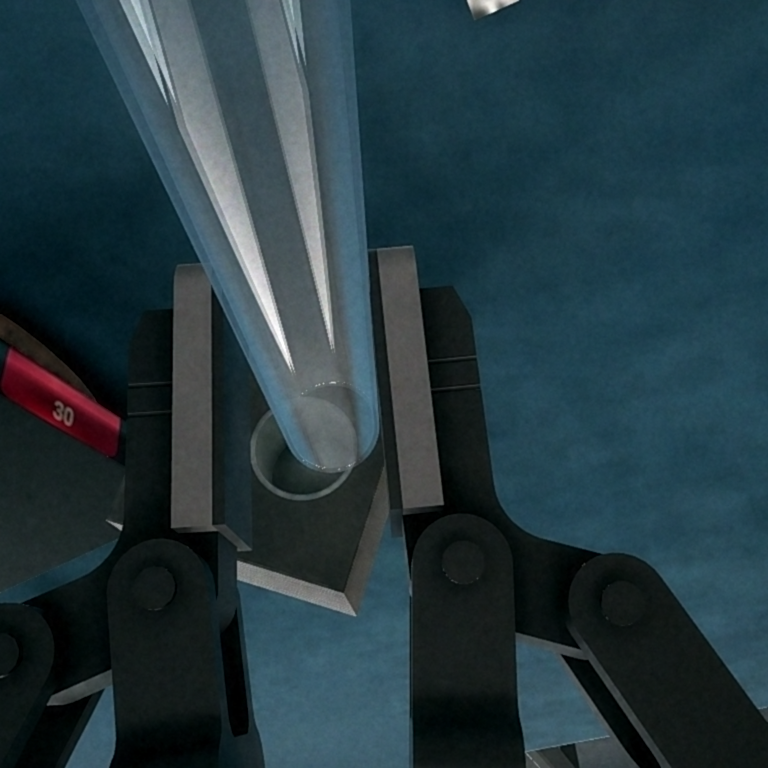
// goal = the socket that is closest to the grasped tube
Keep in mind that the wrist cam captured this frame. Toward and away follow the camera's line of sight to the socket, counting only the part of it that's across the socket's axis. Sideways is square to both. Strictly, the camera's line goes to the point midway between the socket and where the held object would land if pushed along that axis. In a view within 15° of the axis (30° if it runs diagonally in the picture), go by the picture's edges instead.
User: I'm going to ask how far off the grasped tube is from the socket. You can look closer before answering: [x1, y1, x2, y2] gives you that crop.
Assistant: [150, 240, 540, 630]
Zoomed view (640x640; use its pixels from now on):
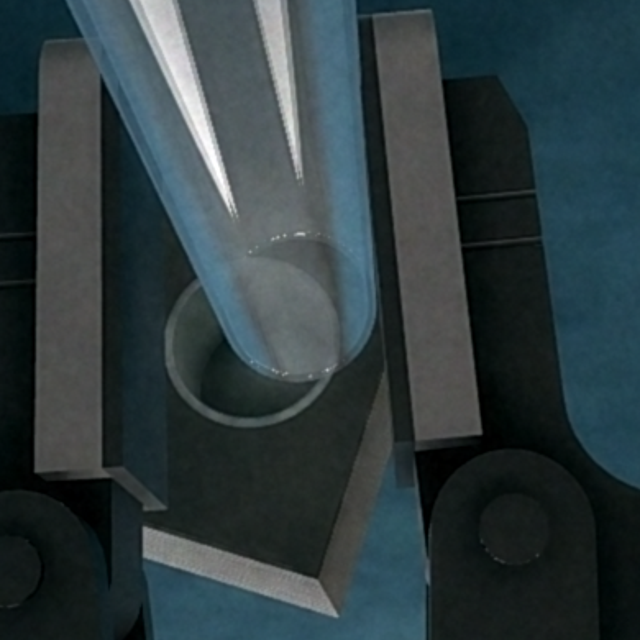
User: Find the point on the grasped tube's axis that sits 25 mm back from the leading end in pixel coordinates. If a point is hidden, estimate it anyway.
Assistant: [283, 248]
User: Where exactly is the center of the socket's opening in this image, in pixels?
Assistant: [252, 340]
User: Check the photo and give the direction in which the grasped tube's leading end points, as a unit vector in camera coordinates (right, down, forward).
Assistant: [0.01, 0.30, 0.95]
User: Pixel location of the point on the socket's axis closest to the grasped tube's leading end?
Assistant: [243, 320]
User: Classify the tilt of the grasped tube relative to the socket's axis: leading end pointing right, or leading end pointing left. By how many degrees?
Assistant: 0 deg
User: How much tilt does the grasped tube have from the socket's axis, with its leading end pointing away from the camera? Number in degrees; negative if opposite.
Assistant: +4
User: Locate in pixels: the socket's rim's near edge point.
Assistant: [277, 413]
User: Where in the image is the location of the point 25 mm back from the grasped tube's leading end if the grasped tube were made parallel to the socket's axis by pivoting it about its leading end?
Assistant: [277, 235]
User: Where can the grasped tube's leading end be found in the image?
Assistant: [298, 306]
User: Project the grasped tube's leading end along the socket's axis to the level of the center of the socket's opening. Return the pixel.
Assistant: [304, 327]
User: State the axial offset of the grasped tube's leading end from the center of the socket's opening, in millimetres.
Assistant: 8.8
